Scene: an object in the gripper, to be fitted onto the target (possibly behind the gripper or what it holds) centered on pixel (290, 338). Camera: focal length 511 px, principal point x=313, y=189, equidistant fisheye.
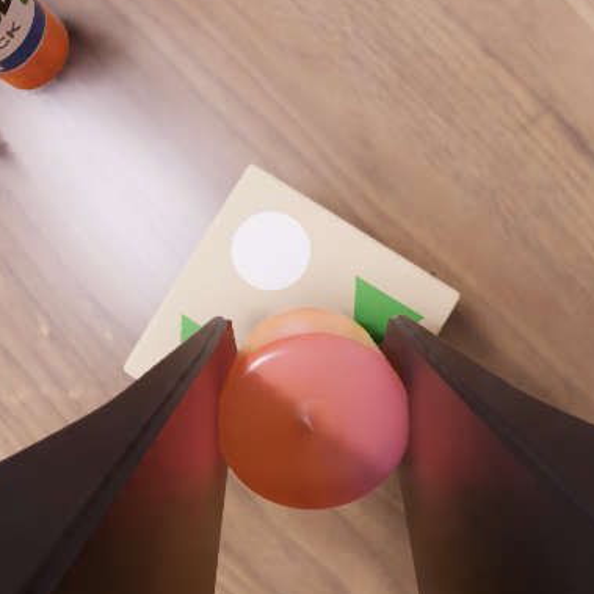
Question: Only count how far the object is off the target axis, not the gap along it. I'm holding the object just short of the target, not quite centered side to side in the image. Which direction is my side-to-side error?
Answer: Rightward.
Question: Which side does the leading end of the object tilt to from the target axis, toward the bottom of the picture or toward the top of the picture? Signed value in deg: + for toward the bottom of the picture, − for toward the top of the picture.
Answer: -1
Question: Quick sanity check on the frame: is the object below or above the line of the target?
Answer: Below
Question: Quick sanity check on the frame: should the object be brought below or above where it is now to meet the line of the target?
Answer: Above
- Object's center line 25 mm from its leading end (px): x=314, y=429
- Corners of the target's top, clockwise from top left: x=250, y=159, x=464, y=294, x=330, y=496, x=119, y=370
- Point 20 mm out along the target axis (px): x=290, y=361
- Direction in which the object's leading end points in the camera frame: [-0.04, 0.09, 1.00]
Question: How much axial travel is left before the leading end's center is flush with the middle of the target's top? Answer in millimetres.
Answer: Can't tell exactly from nearly end-on: about 0 to 8 mm. A side view would settle it.
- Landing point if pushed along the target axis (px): x=308, y=373
